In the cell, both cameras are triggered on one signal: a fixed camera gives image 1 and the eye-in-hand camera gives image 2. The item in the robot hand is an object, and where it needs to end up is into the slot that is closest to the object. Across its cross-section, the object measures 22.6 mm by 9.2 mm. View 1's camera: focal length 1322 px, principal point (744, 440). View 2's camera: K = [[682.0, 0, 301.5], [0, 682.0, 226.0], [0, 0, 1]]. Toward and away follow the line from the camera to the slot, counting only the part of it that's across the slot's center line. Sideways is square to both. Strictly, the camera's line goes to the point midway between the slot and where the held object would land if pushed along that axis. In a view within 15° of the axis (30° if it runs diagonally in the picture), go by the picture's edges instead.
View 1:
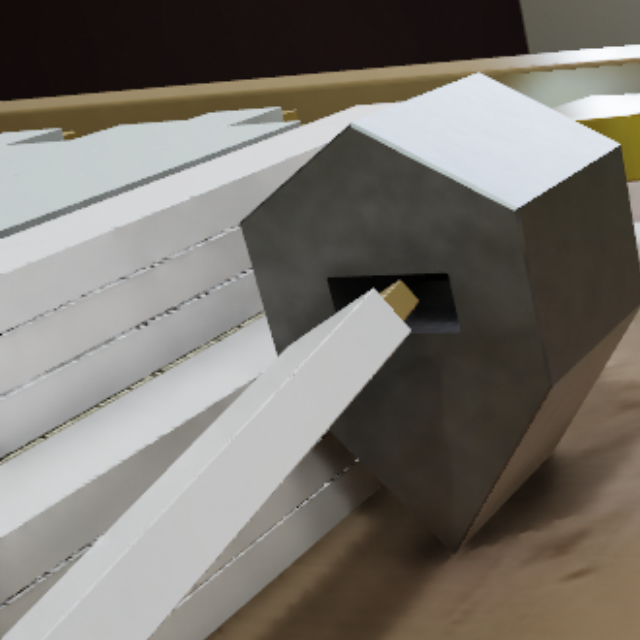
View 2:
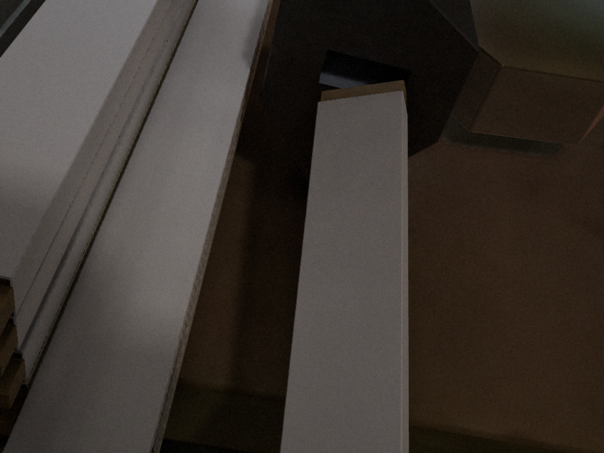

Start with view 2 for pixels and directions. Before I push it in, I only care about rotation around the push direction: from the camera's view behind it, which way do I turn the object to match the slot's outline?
Clockwise
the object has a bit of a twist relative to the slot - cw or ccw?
ccw
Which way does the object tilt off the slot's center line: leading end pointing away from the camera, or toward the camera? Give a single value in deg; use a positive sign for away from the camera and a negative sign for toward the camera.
-9.9
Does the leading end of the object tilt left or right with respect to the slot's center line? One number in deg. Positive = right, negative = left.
0.7
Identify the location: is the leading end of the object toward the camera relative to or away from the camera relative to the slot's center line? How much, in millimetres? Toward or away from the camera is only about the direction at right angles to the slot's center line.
0.3 mm toward
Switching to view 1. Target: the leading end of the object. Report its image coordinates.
(367, 319)
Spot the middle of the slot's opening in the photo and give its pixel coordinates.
(393, 304)
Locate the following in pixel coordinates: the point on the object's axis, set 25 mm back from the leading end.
(294, 398)
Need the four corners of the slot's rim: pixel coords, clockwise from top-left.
(326, 277), (447, 272), (461, 332), (341, 335)
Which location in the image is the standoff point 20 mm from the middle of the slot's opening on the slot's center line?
(330, 345)
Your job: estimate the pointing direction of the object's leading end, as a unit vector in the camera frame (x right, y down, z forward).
[0.22, -0.56, 0.79]
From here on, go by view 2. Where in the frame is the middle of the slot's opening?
(364, 76)
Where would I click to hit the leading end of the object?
(363, 91)
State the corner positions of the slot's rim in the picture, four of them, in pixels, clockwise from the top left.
(327, 49), (412, 70), (399, 102), (318, 82)
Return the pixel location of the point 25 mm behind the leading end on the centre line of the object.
(360, 159)
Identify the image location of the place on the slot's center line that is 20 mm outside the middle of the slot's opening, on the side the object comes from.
(363, 117)
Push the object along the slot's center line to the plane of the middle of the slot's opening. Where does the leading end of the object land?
(364, 75)
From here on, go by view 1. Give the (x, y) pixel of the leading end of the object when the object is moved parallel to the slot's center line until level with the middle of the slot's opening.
(391, 303)
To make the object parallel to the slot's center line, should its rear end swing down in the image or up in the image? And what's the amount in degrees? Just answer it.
9.6 deg up
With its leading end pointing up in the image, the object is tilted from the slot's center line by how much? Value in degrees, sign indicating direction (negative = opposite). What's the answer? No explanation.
9.6
